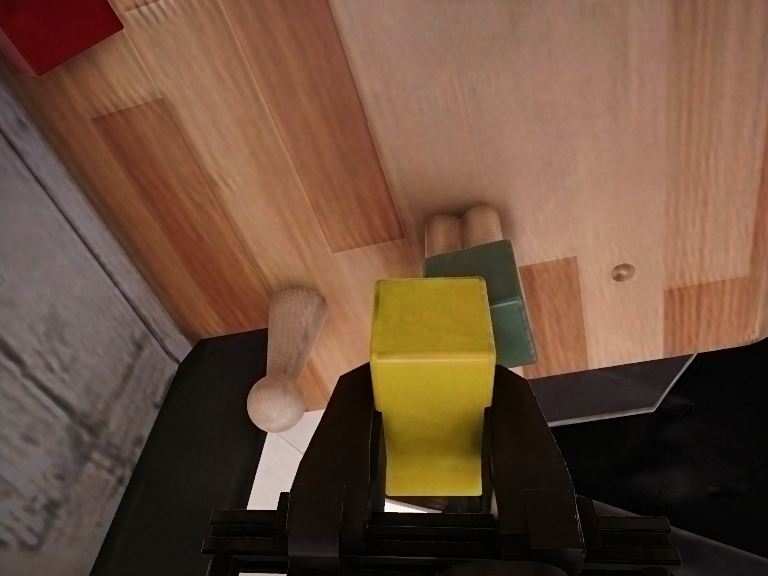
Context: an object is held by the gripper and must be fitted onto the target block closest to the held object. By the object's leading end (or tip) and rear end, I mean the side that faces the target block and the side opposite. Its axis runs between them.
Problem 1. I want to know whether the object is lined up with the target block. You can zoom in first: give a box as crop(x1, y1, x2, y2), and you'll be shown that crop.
crop(220, 196, 600, 576)
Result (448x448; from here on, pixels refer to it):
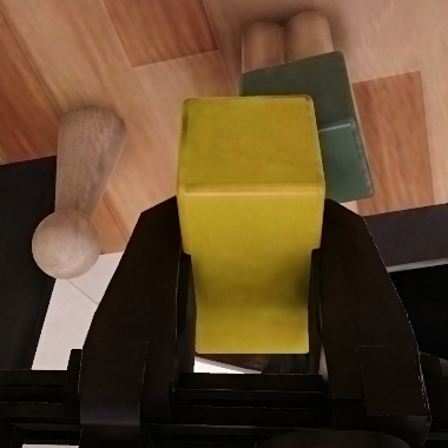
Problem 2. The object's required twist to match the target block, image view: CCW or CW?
CCW
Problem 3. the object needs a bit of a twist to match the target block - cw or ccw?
ccw
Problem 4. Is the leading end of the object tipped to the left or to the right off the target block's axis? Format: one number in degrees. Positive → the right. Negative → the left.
-1
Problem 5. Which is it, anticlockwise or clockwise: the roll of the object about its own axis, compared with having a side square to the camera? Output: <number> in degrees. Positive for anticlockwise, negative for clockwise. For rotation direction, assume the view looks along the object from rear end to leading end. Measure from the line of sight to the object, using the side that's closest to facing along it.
-1
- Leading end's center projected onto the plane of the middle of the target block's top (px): [247, 176]
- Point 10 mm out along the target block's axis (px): [312, 203]
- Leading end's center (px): [248, 186]
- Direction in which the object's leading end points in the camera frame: [0.03, -0.66, 0.75]
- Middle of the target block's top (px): [308, 173]
